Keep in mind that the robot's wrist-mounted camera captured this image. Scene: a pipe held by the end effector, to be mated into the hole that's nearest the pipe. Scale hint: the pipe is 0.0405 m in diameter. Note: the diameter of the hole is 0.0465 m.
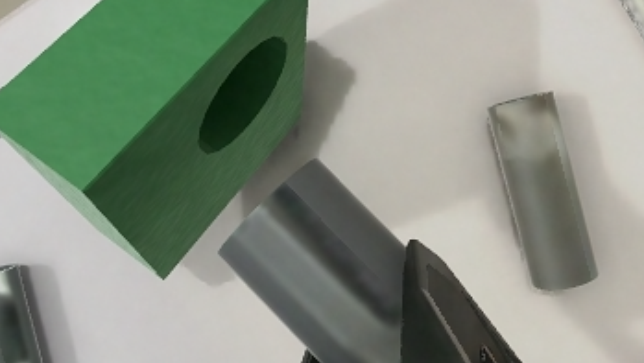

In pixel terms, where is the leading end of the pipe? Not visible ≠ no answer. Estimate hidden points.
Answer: (269, 206)
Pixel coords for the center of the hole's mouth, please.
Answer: (245, 96)
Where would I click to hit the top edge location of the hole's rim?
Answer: (285, 40)
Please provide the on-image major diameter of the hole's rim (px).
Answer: 140
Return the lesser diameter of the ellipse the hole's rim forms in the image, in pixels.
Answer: 47
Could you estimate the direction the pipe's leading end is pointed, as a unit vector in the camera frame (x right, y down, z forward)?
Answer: [-0.71, -0.70, 0.08]
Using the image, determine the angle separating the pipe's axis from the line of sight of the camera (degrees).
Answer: 84.1
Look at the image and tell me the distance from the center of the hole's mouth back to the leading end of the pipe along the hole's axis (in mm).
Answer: 32
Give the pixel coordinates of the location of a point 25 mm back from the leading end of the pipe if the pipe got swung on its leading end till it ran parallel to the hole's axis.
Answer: (337, 255)
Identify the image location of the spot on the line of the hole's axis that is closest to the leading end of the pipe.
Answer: (322, 149)
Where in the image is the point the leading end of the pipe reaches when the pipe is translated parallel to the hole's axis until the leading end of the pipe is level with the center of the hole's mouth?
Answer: (185, 146)
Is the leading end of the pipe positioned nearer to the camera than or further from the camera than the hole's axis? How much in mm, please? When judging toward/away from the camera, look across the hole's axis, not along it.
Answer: 17 mm nearer
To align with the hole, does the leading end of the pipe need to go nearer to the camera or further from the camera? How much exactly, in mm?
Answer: 17 mm further
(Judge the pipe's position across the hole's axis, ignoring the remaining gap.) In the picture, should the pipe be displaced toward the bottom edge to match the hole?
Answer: No
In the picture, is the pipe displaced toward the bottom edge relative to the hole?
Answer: Yes
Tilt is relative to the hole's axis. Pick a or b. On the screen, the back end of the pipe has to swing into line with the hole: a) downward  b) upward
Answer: b
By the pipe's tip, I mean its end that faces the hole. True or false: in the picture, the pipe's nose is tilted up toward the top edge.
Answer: True
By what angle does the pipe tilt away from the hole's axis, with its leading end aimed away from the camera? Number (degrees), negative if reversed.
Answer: -4.9
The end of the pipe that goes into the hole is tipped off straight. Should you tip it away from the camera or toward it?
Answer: away
